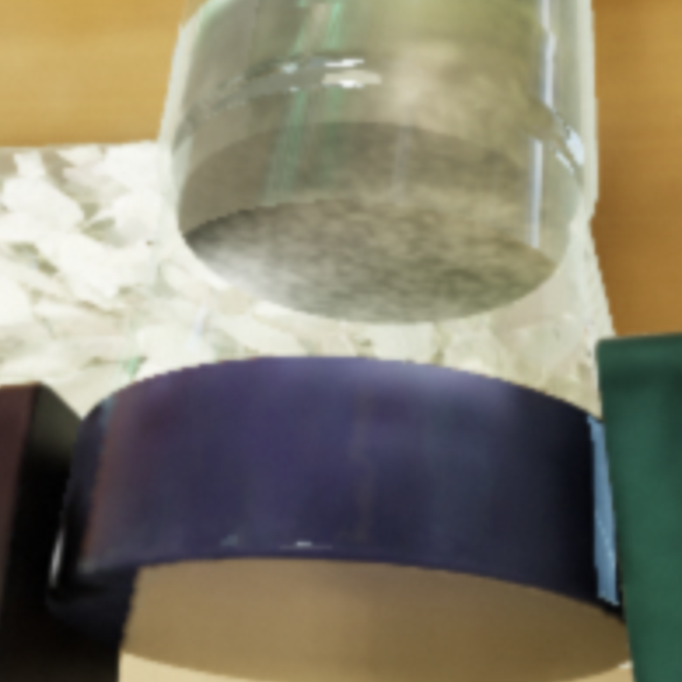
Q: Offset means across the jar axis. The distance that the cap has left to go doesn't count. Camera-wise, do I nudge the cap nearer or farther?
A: farther
